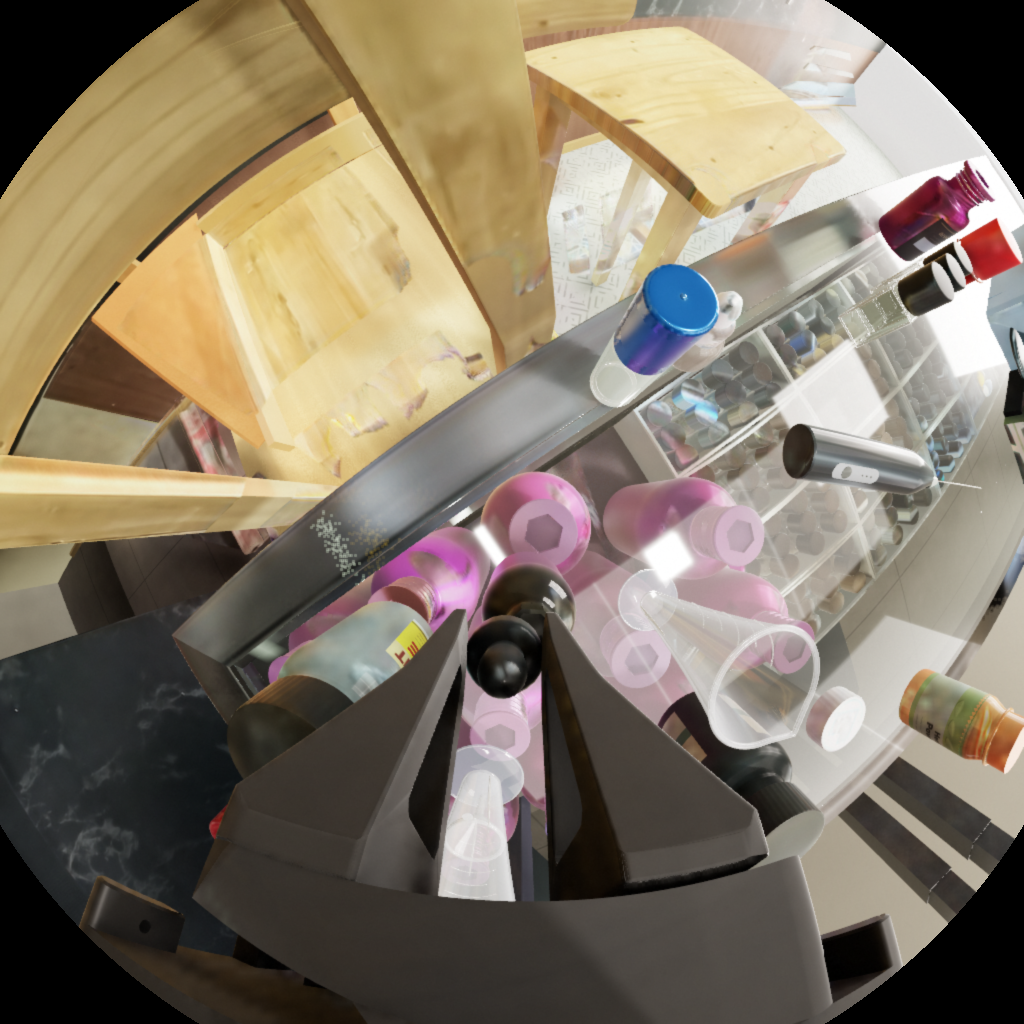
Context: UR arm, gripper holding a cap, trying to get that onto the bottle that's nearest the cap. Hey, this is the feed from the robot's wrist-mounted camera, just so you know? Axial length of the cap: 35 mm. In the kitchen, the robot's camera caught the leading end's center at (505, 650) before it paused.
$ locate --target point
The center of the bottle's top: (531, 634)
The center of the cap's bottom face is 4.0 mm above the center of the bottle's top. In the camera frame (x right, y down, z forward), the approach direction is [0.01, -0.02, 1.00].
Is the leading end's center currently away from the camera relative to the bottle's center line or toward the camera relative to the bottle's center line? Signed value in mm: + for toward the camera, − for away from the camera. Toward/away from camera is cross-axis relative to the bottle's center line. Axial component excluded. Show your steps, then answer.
Leading end at (505, 650), bottle at (531, 634)
Gap along the axis ≈ 4.0 mm
Pushed straight on, it lands at (505, 645)
Its miss has a component of 11.6 px away from the camera
Scale that way ≈ 3.0 px/mm
Offset = 11.6 / 3.0 = 3.9 mm
Answer: -3.9
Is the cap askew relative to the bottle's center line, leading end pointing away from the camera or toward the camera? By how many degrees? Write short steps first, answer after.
Leading end at (505, 650)
30 mm back along its center line: (502, 675)
If it were straight, that would be at (501, 693)
The difference has a component of 17.2 px toward the camera
At about 3.79 px/mm, that's 17.2 / 3.79 = 4.5 mm
Its back end leans asin(4.5 / 30) = 9° that way, so its leading end points away from the camera
Answer: away, 9 deg
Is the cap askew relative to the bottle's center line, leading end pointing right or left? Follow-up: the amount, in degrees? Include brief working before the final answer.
Leading end at (505, 650)
30 mm back along its center line: (502, 675)
If it were straight, that would be at (501, 693)
The difference has a component of 0.9 px right
At about 4.3 px/mm, that's 0.9 / 4.3 = 0.2 mm
Its back end leans asin(0.2 / 30) = 0° that way
Answer: 0 deg
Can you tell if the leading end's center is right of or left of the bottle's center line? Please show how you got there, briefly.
Leading end at (505, 650), bottle at (531, 634)
Gap along the axis ≈ 4.0 mm
Pushed straight on, it lands at (505, 645)
Its miss has a component of 25.8 px left
Scale that way ≈ 3.22 px/mm
Offset = 25.8 / 3.22 = 8.0 mm
Answer: left
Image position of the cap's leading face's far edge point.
(505, 684)
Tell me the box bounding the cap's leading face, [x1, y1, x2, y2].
[469, 614, 541, 684]
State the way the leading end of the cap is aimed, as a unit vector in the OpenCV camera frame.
[0.01, 0.13, 0.99]
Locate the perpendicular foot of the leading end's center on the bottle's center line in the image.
(531, 638)
